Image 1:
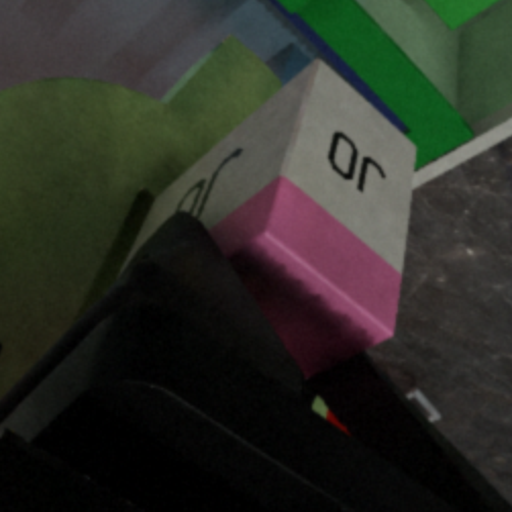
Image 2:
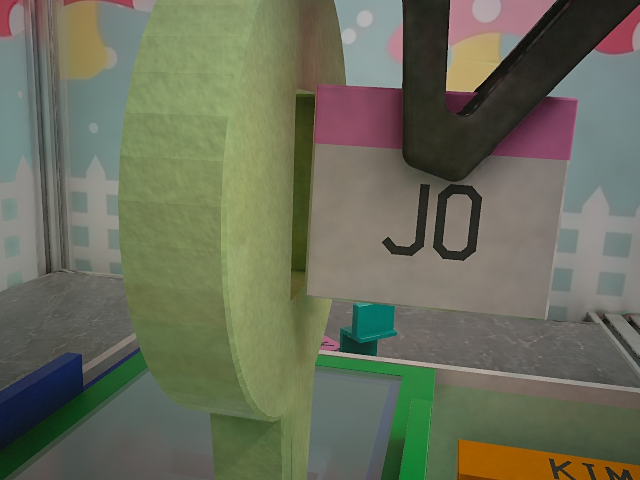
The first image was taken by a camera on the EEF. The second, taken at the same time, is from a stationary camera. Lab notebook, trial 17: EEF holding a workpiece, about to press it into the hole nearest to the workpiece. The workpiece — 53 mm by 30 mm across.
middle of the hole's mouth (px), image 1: [153, 302]
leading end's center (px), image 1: [170, 309]
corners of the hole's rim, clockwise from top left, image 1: [141, 185], [229, 260], [166, 433], [56, 354]
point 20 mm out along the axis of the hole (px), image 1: [207, 271]
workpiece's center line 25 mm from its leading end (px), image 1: [237, 263]
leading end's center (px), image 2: [318, 188]
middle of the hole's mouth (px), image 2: [307, 192]
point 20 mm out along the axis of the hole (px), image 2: [379, 196]
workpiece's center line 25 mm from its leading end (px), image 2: [411, 195]
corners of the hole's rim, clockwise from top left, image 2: [295, 88], [323, 94], [317, 272], [290, 301]
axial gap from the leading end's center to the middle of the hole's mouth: 4 mm
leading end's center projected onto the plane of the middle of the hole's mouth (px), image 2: [305, 187]
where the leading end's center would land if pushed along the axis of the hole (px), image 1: [160, 315]
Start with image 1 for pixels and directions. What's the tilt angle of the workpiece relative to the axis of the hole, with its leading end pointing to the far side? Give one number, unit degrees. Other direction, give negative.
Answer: 1
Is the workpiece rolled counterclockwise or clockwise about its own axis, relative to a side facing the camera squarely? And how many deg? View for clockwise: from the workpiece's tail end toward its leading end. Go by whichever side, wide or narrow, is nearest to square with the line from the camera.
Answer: 26° counterclockwise
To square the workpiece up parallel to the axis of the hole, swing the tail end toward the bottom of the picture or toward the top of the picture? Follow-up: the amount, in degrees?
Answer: 4° down
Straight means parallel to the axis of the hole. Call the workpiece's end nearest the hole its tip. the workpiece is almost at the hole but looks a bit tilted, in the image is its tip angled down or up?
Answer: its tip is angled down.
